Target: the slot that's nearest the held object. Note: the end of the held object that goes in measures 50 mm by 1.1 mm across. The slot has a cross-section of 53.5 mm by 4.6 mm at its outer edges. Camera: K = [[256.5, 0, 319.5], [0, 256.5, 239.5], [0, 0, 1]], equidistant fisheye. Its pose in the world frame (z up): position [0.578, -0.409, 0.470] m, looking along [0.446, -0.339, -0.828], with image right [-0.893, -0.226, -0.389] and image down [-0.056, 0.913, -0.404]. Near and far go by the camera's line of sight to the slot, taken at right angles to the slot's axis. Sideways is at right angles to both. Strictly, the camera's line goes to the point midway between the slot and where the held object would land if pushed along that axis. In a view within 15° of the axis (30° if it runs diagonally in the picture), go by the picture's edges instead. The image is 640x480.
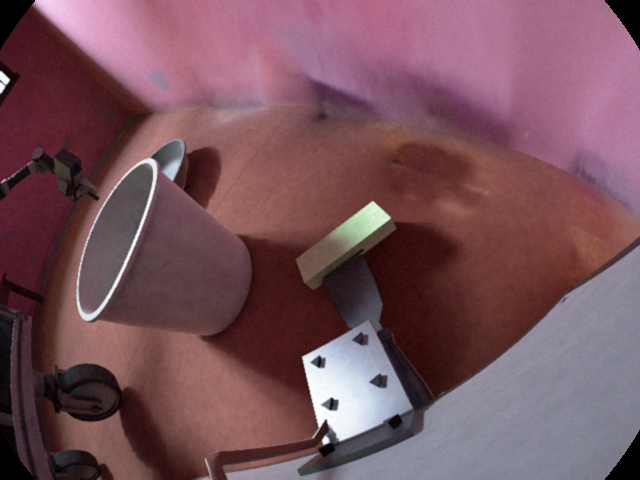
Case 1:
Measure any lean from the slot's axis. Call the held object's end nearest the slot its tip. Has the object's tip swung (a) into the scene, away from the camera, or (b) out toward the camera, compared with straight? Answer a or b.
a

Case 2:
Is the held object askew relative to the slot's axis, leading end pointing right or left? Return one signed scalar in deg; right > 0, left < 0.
2

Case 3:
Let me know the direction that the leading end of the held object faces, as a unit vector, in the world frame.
[0.61, -0.68, -0.41]

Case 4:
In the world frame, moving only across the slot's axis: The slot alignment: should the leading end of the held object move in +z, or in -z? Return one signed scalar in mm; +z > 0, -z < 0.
-2

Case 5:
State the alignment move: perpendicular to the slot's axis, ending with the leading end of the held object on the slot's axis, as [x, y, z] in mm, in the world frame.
[-2.6, -1.5, -1.9]

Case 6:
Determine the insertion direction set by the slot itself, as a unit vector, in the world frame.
[0.64, -0.69, -0.32]
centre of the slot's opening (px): (342, 264)
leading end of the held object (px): (341, 268)
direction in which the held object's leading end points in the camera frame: [-0.23, -0.49, 0.84]
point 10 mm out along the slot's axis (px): (346, 270)
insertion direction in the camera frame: [-0.29, -0.54, 0.79]
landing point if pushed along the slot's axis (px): (339, 265)
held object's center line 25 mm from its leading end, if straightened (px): (350, 284)
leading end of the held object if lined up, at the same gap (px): (344, 267)
